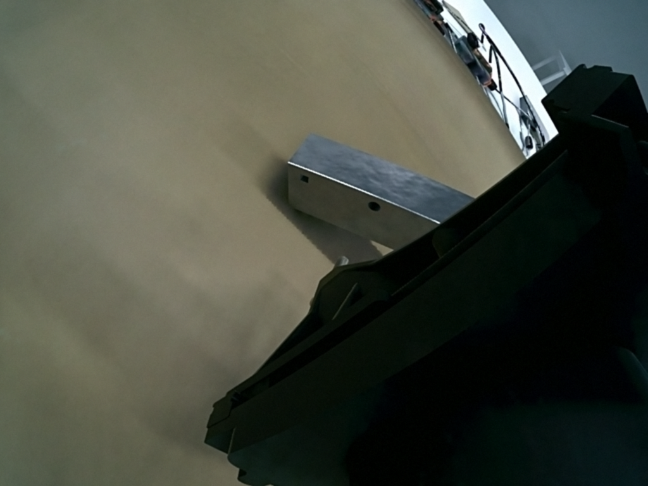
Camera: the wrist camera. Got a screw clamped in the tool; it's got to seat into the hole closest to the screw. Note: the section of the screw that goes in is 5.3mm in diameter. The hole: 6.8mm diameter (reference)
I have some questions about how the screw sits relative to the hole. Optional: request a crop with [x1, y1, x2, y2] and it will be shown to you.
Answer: [300, 170, 410, 280]
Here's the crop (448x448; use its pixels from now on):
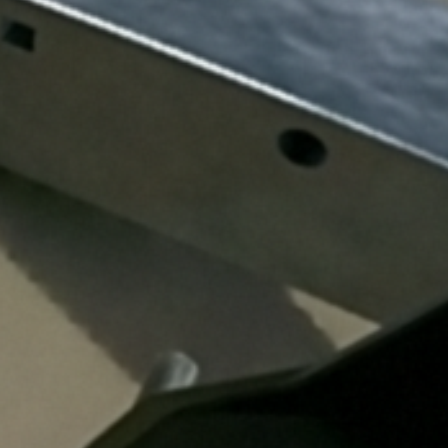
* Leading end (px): (180, 362)
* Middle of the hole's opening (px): (302, 148)
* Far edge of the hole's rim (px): (294, 163)
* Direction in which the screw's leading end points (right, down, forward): [0.43, -0.75, 0.50]
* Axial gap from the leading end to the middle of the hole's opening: 32 mm
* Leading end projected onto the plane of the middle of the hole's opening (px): (273, 166)
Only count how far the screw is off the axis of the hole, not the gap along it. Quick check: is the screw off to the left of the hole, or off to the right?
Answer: It's off to the left.
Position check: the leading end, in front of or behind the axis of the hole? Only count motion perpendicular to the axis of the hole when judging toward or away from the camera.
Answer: Behind
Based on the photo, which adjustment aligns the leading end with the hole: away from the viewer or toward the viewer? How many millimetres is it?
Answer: 6 mm toward
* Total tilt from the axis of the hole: 1 deg
